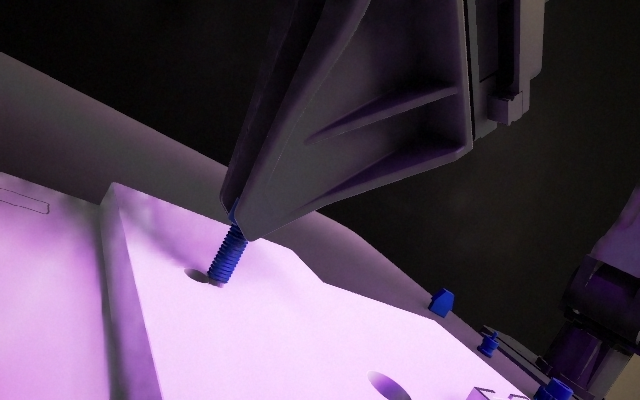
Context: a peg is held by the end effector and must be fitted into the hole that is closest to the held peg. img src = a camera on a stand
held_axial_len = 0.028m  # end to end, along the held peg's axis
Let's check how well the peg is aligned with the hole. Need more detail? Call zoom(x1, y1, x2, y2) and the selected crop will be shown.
zoom(160, 200, 280, 320)
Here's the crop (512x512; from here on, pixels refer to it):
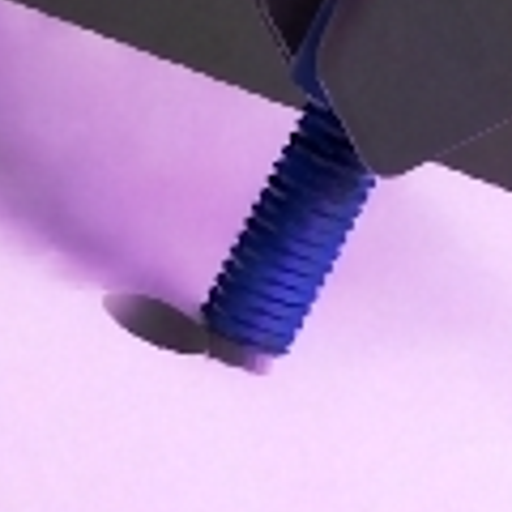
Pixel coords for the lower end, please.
x=243, y=331
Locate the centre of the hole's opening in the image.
x=157, y=320
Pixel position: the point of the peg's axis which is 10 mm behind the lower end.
x=301, y=220
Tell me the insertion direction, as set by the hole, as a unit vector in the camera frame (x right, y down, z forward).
[-0.49, 0.87, 0.07]
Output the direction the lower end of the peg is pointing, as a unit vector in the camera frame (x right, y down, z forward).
[-0.46, 0.89, 0.04]
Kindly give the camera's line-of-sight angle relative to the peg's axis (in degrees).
72
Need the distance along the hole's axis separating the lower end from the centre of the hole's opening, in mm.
2
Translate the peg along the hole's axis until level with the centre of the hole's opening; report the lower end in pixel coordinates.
x=231, y=352
